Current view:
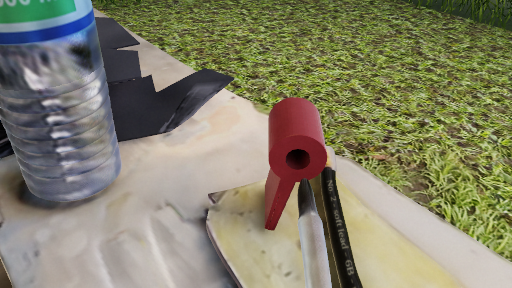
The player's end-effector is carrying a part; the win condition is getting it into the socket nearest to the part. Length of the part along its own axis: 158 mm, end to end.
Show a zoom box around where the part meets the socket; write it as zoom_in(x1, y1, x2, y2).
zoom_in(240, 110, 390, 260)
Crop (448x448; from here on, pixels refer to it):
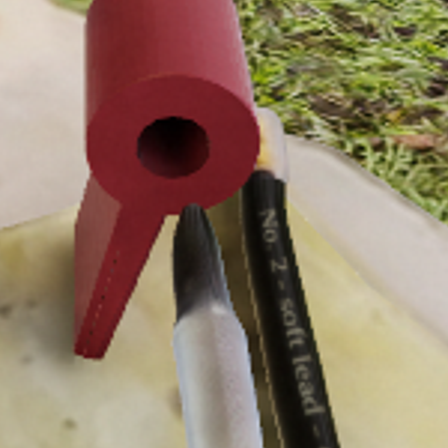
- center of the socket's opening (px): (172, 148)
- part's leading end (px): (192, 210)
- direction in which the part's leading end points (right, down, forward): [-0.01, -0.68, 0.73]
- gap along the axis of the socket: 19 mm
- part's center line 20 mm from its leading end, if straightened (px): (202, 300)
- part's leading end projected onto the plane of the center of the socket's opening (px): (184, 138)

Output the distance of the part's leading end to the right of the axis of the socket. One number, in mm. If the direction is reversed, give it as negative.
2

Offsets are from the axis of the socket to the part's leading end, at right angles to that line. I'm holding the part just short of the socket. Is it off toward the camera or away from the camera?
It's off toward the camera.

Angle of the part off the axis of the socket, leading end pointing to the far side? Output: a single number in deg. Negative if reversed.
-9

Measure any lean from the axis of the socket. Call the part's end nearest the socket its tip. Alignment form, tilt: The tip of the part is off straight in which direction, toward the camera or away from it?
The tip is off straight by 9° toward the camera.
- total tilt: 9°
